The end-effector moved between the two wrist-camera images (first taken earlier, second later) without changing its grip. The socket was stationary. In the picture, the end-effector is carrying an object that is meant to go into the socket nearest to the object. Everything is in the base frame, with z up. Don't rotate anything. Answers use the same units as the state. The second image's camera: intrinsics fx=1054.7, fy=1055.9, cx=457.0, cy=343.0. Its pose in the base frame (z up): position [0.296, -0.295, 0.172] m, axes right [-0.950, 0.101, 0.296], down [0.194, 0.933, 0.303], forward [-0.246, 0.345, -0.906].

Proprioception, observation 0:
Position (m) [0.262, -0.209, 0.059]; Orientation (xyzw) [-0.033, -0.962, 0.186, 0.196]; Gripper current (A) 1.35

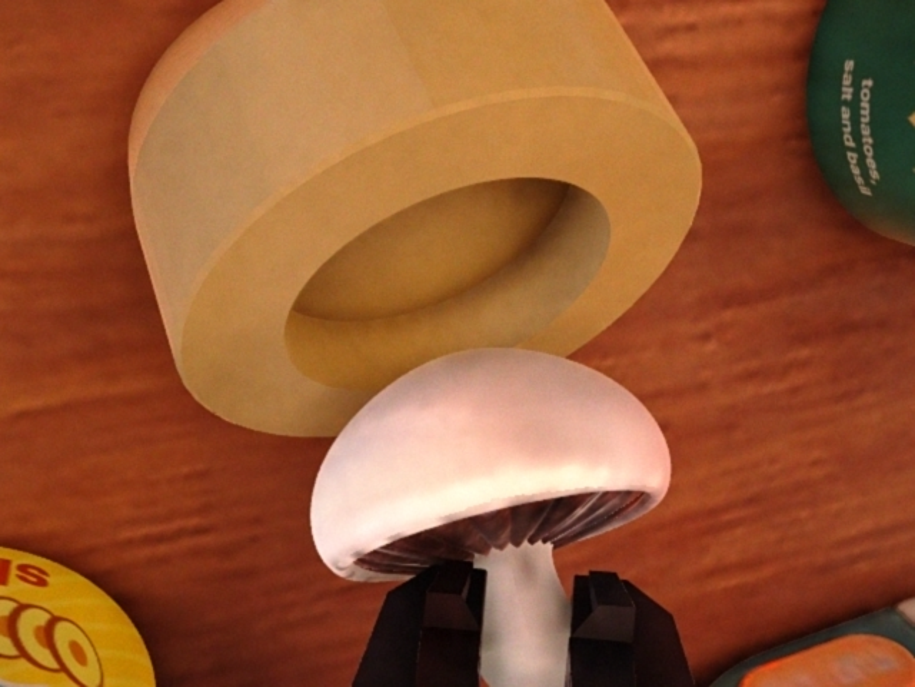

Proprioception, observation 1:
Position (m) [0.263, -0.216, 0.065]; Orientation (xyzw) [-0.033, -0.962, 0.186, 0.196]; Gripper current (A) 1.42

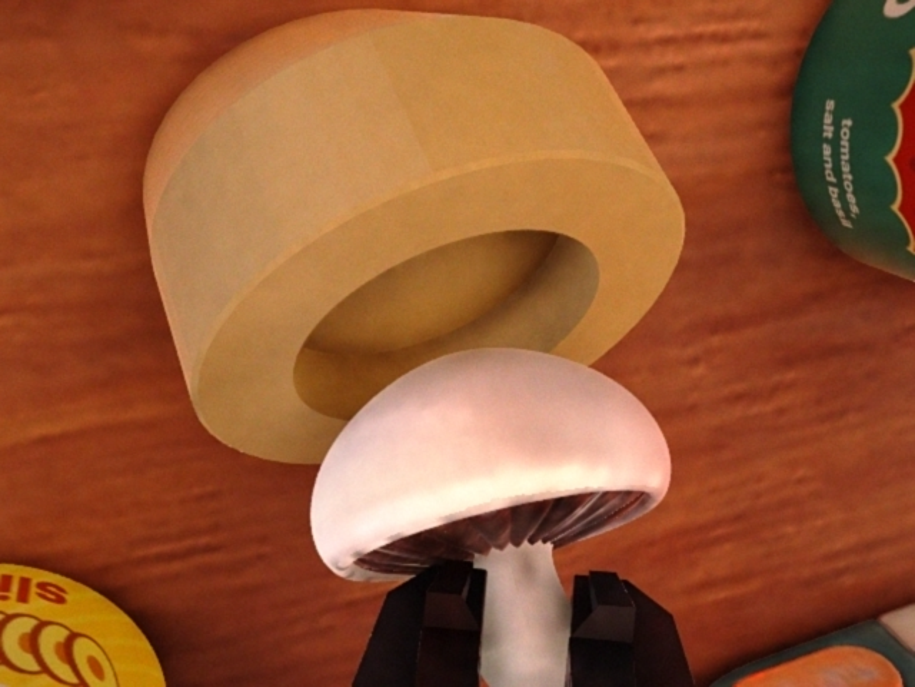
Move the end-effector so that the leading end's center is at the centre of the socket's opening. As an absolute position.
[0.264, -0.220, 0.066]
